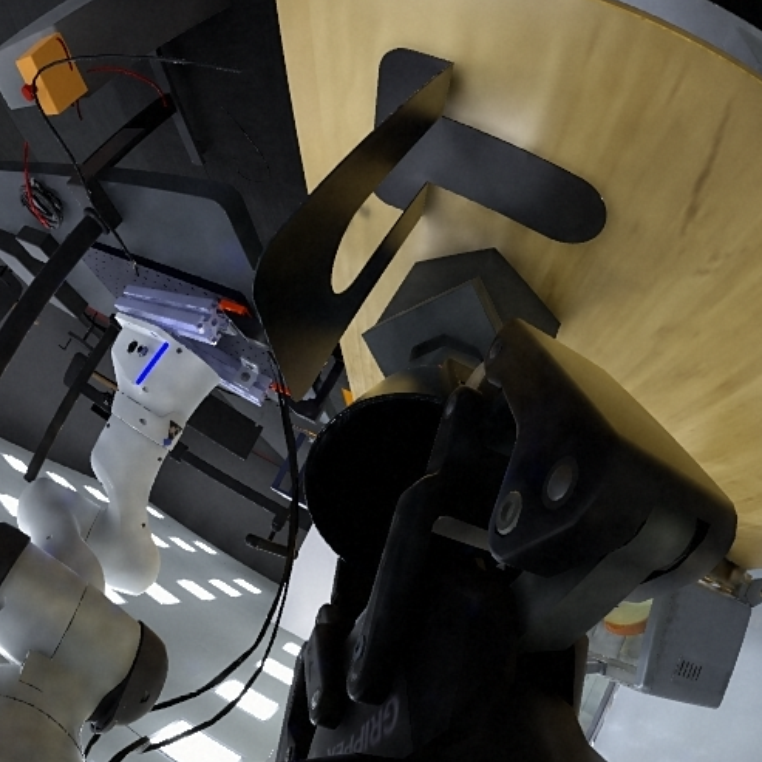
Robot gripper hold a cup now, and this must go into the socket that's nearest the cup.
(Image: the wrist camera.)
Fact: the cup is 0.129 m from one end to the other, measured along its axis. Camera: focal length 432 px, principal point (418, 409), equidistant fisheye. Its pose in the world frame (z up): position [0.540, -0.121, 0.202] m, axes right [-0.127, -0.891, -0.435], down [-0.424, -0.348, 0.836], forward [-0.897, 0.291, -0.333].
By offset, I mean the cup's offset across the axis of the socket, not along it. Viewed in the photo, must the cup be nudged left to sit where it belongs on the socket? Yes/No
Yes
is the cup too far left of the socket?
no
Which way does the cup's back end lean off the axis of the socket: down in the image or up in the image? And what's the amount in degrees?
Up, 9°
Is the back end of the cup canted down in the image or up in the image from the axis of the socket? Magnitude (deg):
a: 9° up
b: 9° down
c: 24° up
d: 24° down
a
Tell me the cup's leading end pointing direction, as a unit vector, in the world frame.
[-0.72, 0.25, -0.65]
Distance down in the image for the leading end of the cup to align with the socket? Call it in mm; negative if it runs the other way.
-1
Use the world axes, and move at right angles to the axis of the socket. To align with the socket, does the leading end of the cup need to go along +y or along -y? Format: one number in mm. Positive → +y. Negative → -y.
+5
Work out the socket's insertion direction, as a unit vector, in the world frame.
[-0.60, 0.11, -0.79]
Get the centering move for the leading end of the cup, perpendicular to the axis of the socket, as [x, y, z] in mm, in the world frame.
[0.5, 4.6, 0.2]
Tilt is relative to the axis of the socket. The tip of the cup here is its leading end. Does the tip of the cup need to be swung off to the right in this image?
Yes.
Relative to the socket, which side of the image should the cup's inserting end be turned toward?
Right
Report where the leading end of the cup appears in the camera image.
(447, 391)
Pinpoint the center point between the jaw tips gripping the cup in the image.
(412, 455)
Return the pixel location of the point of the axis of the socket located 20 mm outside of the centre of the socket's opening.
(438, 391)
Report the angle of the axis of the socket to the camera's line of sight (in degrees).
28°
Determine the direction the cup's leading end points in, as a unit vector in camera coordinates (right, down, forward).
[0.15, -0.33, 0.93]
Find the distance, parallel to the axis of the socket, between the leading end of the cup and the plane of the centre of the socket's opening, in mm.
16 mm
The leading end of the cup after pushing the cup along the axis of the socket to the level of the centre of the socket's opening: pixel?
(454, 380)
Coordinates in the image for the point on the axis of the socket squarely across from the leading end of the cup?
(440, 388)
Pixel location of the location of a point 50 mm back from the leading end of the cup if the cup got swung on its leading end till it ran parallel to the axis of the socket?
(420, 432)
